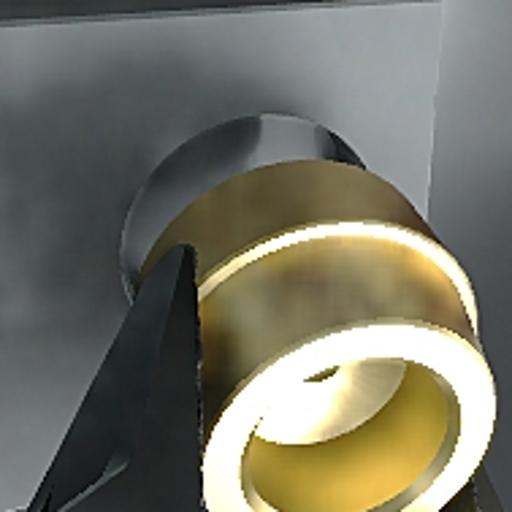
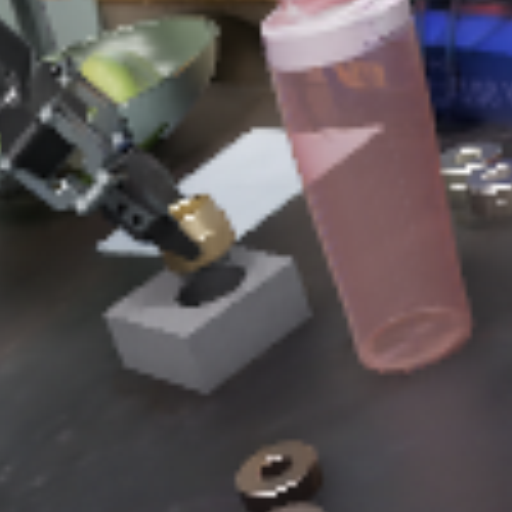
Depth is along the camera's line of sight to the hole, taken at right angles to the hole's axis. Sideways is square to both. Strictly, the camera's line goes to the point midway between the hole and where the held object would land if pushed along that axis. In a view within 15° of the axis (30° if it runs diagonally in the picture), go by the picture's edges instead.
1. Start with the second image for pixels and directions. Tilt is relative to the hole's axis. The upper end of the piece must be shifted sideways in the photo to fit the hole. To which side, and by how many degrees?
Right, 7°

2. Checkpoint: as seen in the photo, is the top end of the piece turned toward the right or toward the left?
left

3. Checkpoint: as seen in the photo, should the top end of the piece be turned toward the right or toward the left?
right

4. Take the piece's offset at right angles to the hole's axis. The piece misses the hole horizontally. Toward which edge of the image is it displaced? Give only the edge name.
right

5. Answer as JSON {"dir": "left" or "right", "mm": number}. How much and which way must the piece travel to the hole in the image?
{"dir": "left", "mm": 1.4}

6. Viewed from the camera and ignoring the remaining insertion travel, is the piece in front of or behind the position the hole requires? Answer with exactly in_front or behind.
behind
